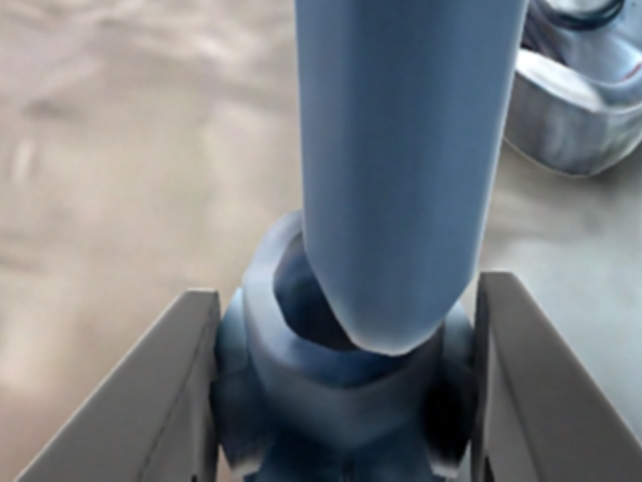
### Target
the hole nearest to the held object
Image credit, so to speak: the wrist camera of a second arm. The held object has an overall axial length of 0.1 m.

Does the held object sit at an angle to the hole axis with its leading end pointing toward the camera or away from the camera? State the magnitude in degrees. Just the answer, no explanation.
1 deg toward
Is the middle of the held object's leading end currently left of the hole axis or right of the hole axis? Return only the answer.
Right
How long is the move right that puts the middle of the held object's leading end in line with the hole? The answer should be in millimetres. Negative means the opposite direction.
-3.0
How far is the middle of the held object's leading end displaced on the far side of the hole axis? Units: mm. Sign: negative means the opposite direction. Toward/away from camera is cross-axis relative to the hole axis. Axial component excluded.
-6.9
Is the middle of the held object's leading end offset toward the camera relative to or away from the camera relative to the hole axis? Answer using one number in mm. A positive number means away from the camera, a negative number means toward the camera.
-6.9
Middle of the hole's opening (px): [345, 282]
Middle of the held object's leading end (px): [388, 303]
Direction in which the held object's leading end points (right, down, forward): [-0.02, 0.64, 0.77]
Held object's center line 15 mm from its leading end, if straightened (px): [396, 184]
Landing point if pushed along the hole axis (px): [383, 375]
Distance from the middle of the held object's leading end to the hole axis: 7.5 mm
